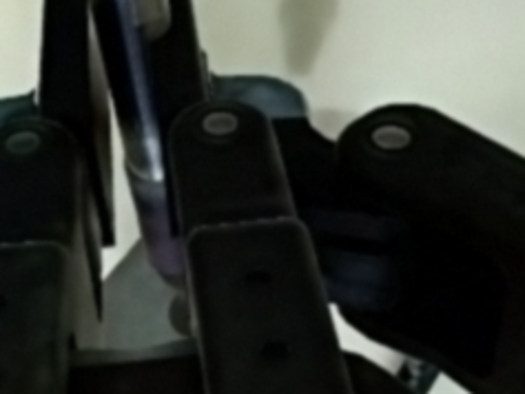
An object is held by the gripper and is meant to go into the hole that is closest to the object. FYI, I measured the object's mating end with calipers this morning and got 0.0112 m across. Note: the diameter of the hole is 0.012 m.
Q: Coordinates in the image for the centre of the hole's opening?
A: [196, 312]

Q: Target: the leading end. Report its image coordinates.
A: [180, 285]

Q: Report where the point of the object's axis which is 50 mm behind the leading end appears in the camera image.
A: [157, 149]

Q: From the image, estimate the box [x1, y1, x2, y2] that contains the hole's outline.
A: [168, 286, 224, 338]

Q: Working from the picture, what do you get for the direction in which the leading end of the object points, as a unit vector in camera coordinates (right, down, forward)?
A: [0.07, 0.49, 0.87]

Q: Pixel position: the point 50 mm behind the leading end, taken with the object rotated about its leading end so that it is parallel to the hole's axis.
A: [132, 155]

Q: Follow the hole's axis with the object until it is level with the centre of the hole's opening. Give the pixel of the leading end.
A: [193, 319]

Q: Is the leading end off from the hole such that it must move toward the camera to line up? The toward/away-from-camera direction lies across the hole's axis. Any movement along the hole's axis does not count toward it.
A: no

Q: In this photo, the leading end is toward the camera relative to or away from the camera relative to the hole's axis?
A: toward

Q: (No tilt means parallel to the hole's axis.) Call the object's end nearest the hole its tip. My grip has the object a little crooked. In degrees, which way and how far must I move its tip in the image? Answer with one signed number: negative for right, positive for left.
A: -5°

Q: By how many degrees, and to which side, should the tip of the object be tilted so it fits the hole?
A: 5° to the right
